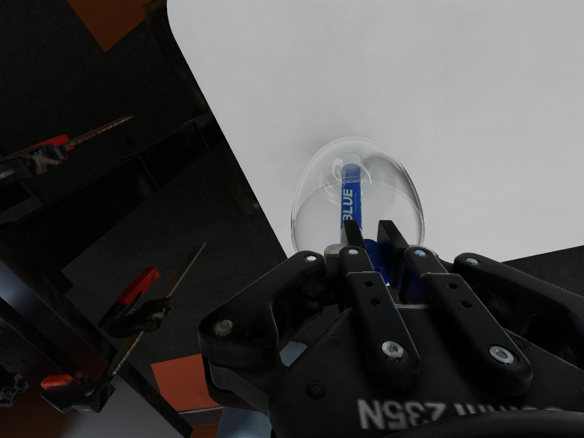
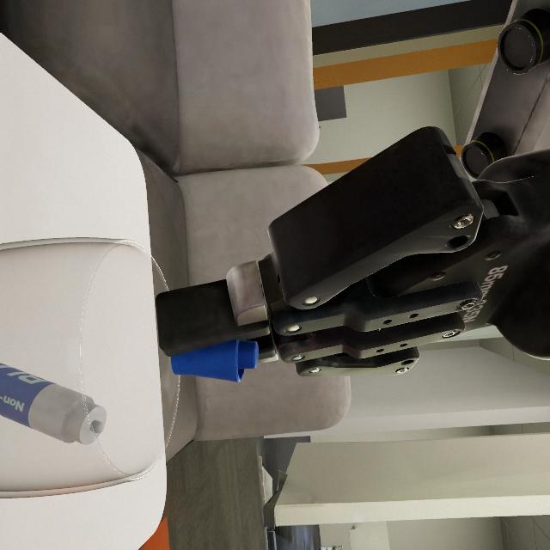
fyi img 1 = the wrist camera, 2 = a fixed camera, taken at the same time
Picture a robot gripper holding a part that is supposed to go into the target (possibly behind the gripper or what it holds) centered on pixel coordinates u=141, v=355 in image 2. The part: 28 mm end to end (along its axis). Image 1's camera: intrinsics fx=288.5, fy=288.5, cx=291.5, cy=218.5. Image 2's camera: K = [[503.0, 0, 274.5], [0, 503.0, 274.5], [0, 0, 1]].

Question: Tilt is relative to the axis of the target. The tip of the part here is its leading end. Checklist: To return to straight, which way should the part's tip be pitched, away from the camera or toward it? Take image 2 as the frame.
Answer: The tip should be pitched 3° away from the camera.
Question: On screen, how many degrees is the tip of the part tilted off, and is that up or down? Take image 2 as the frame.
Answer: 6°, up
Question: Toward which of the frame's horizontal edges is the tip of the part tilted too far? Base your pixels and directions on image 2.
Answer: Toward the top edge
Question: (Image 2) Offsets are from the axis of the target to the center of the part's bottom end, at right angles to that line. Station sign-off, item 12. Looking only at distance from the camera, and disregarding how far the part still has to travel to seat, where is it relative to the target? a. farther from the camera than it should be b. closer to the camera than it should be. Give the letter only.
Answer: a
